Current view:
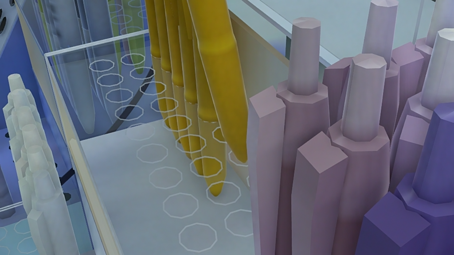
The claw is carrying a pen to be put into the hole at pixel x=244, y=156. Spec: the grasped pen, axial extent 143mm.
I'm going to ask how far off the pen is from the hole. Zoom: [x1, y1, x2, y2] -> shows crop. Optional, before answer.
[200, 70, 320, 190]
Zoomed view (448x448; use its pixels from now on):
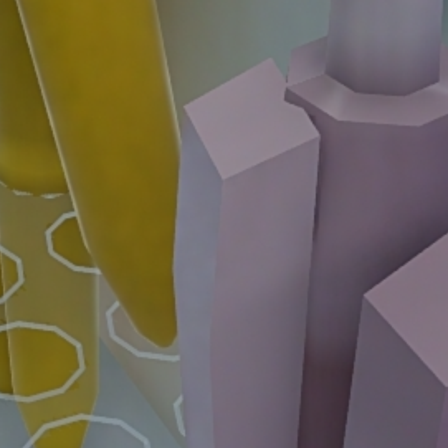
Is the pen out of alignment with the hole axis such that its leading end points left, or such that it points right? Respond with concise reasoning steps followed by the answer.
Leading end at (164, 341)
30 mm back along its center line: (106, 99)
If it were straight, that would be at (163, 94)
The difference has a component of 57.5 px left
At about 10.65 px/mm, that's 57.5 / 10.65 = 5.4 mm
Its top leans asin(5.4 / 30) = 10° that way, so its leading end points right
=> Right
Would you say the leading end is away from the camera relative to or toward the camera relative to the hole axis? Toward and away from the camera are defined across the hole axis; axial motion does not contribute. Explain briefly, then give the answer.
Leading end at (164, 341), hole at (166, 322)
Gap along the axis ≈ 2.7 mm
Pushed straight in, it lands at (165, 361)
Its miss has a component of 38.8 px toward the camera
Scale that way ≈ 6.09 px/mm
Offset = 38.8 / 6.09 = 6.4 mm
=> Toward
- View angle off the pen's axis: 51°
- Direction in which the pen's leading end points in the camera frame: [0.20, 0.79, 0.57]
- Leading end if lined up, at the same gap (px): (166, 302)
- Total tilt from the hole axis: 10°
